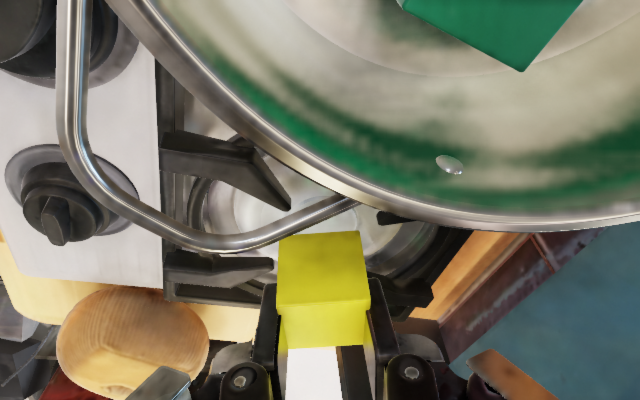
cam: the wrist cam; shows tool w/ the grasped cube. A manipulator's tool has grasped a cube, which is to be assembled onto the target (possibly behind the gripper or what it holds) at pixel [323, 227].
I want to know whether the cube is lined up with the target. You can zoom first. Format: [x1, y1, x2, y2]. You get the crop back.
[200, 150, 420, 370]
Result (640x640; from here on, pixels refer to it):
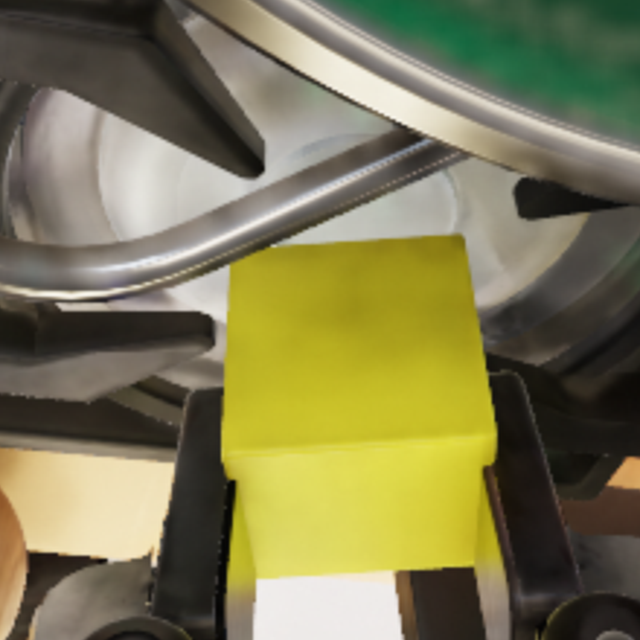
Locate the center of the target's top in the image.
(358, 224)
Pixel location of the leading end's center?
(352, 311)
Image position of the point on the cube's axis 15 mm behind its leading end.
(358, 408)
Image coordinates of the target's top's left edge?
(261, 233)
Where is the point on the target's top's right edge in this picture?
(455, 216)
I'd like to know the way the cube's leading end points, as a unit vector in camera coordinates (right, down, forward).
[-0.05, -0.69, 0.73]
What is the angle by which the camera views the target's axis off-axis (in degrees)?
47 degrees
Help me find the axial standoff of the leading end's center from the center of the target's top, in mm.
22 mm
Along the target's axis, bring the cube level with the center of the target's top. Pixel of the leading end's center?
(342, 193)
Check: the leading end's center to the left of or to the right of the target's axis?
left
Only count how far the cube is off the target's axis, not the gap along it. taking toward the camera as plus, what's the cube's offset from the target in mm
+7 mm
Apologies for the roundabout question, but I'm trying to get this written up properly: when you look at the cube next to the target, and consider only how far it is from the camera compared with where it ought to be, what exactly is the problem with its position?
It's too close to the camera
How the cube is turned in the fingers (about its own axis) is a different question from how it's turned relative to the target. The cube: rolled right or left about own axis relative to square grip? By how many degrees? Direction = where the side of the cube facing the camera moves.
left, 1 degree
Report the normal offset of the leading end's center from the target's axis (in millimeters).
7 mm
